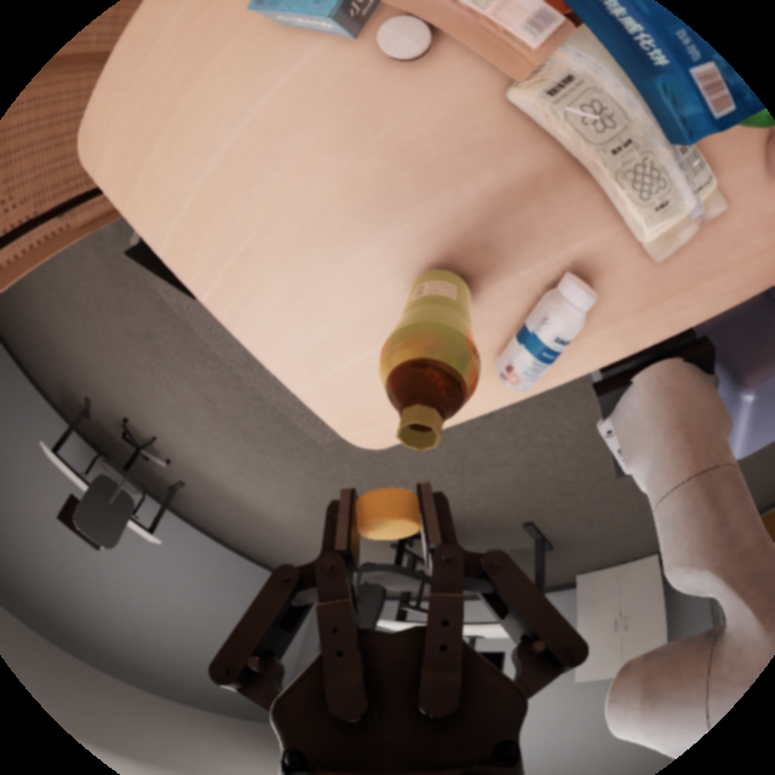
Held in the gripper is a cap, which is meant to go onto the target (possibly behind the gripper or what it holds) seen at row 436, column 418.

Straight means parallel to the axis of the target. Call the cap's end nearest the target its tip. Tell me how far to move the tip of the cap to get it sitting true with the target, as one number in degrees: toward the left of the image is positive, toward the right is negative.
-15.3°
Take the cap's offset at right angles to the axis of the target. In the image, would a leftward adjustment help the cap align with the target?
No
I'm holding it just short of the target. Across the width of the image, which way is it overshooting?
To the left.
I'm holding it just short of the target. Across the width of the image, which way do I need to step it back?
To the right.
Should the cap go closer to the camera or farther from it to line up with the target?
Closer
